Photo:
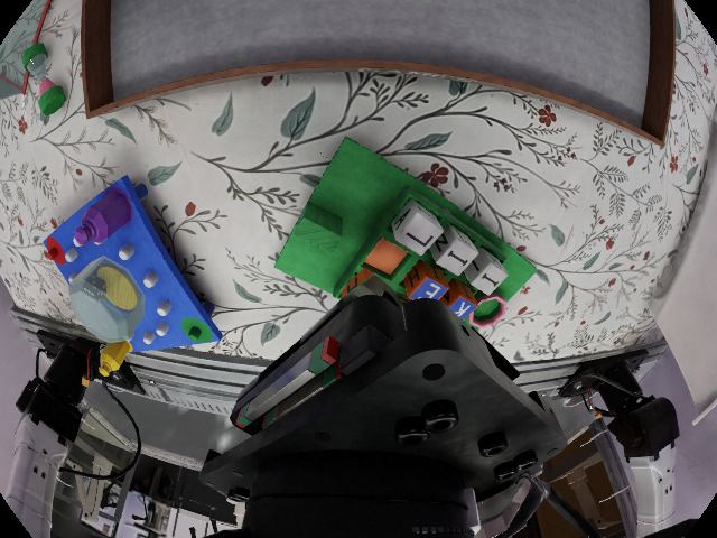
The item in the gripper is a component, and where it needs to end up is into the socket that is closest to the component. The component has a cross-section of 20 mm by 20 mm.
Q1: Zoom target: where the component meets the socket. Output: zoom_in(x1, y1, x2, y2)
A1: zoom_in(290, 190, 460, 360)
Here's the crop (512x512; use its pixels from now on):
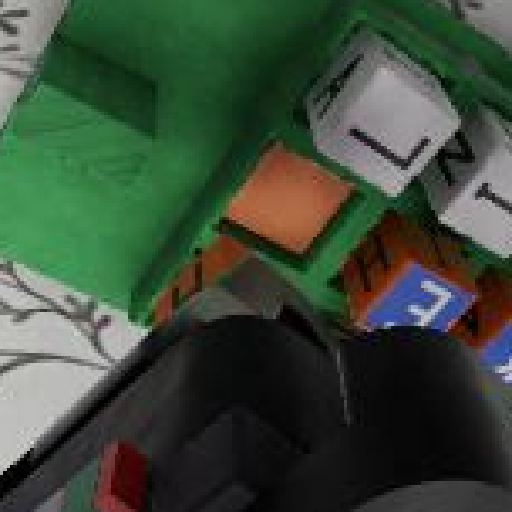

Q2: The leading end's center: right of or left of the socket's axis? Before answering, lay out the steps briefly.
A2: Leading end at (228, 295), socket at (289, 210)
Gap along the axis ≈ 25.8 mm
Pushed straight in, it lands at (222, 217)
Its miss has a component of 67.3 px left
Scale that way ≈ 4.84 px/mm
Offset = 67.3 / 4.84 = 13.9 mm
=> Left

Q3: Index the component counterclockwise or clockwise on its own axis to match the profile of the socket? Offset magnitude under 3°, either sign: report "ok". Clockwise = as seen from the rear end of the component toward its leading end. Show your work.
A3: Across its leading end, its midline runs from (192, 329) to (265, 259)
Matched to the socket, that would run from (200, 333) to (258, 254)
So it's rolled about 10° clockwise
=> Counterclockwise

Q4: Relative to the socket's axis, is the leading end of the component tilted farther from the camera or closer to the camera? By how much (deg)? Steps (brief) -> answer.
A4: Leading end at (228, 295)
10 mm back along its center line: (231, 327)
If it were straight, that would be at (230, 331)
The difference has a component of 3.1 px closer to the camera
At about 4.42 px/mm, that's 3.1 / 4.42 = 0.7 mm
Its rear end leans asin(0.7 / 10) = 4° that way, so its leading end points farther from the camera
=> Farther, 4°

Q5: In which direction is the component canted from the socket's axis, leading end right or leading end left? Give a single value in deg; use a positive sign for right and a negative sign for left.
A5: -1

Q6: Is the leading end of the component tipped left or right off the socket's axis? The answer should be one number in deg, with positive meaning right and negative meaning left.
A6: -1
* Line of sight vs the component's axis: 34°
